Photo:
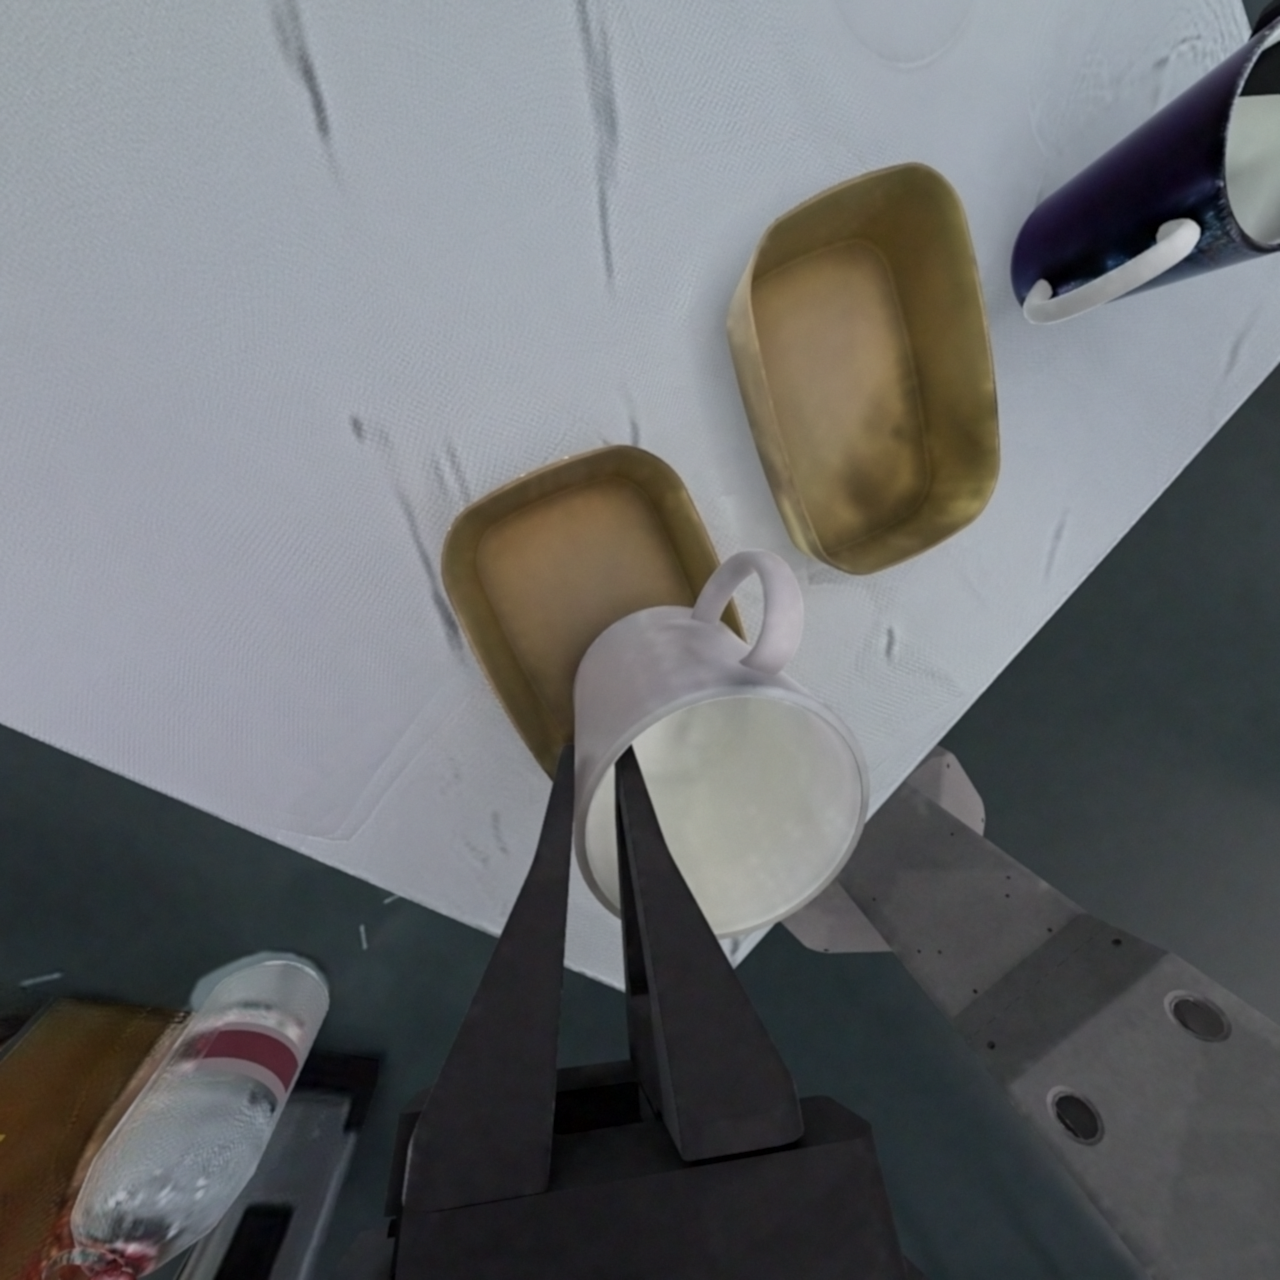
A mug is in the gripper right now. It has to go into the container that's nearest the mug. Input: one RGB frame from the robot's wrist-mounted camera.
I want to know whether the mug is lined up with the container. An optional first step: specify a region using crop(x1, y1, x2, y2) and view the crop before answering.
crop(280, 220, 1030, 970)
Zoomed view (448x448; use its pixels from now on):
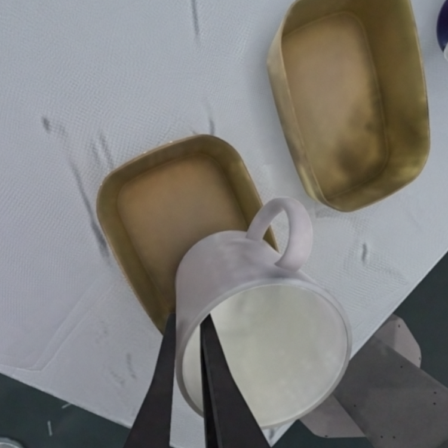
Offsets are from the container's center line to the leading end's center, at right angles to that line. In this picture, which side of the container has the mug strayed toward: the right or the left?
It has strayed toward the right.
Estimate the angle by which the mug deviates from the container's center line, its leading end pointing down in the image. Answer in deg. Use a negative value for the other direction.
-2.3
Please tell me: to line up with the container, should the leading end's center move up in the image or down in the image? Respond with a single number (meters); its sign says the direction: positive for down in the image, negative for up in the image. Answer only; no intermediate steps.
-0.0202
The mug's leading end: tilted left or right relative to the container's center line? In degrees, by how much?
right, 3.0°
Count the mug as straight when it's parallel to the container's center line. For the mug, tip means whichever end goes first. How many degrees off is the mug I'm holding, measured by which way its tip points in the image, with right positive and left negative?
3.0°
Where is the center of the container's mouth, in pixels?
[203, 256]
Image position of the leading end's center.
[230, 283]
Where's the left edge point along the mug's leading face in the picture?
[175, 286]
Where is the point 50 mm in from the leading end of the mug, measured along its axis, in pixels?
[246, 317]
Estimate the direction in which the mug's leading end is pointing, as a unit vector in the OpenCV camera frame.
[-0.15, -0.30, 0.94]
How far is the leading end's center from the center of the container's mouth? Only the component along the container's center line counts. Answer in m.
0.0095 m
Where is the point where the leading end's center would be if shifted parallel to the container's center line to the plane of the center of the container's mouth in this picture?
[227, 279]
